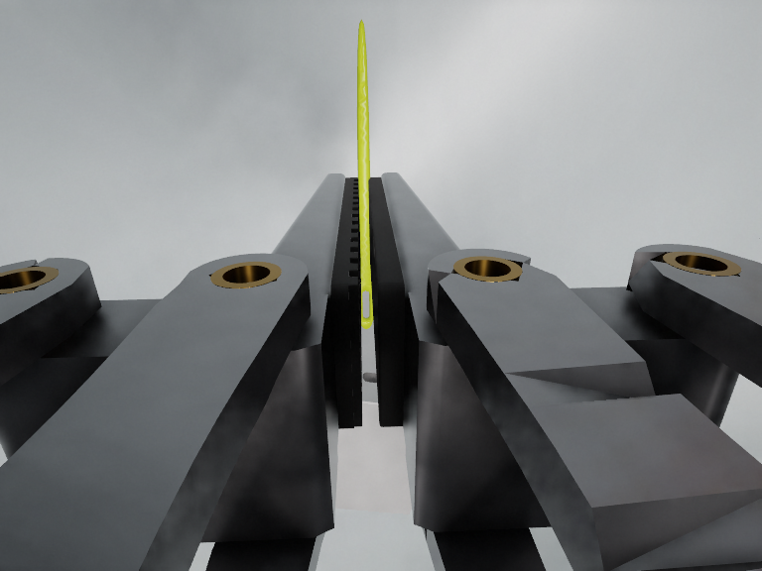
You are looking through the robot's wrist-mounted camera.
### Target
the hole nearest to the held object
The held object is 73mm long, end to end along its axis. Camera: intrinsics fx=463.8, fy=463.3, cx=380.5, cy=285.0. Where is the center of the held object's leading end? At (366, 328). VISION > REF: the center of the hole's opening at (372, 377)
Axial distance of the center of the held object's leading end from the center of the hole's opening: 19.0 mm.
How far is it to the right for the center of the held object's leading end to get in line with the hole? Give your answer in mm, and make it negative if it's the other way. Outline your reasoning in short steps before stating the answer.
Leading end at (366, 328), hole at (372, 377)
Gap along the axis ≈ 19.0 mm
Pushed straight in, it lands at (354, 382)
Its miss has a component of 16.4 px to the left
Scale that way ≈ 3.4 px/mm
Offset = 16.4 / 3.4 = 4.8 mm
=> 4.8
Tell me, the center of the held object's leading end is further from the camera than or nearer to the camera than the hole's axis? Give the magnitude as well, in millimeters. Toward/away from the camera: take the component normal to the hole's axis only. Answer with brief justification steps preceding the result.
Leading end at (366, 328), hole at (372, 377)
Gap along the axis ≈ 19.0 mm
Pushed straight in, it lands at (354, 382)
Its miss has a component of 8.3 px nearer to the camera
Scale that way ≈ 2.2 px/mm
Offset = 8.3 / 2.2 = 3.8 mm
=> Nearer, 3.8 mm
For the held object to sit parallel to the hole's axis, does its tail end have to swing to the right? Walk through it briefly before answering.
Leading end at (366, 328)
50 mm back along its center line: (363, 139)
If it were straight, that would be at (406, 143)
The difference has a component of 43.0 px to the left
At about 4.52 px/mm, that's 43.0 / 4.52 = 9.5 mm
Its tail end leans asin(9.5 / 50) = 11° that way, so its leading end points to the right
=> Yes
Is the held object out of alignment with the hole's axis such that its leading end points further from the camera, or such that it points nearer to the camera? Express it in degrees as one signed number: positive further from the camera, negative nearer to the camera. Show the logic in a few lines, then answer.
If it were straight, the held object would be seen about 57° from end-on
It's seen about 56° from end-on
Its tail end leans 57 - 56 = 1° nearer to the camera, so its leading end points further from the camera
=> 1
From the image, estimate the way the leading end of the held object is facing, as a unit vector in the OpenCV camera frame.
[0.00, 0.88, 0.47]
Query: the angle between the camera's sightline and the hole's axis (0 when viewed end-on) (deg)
51 degrees
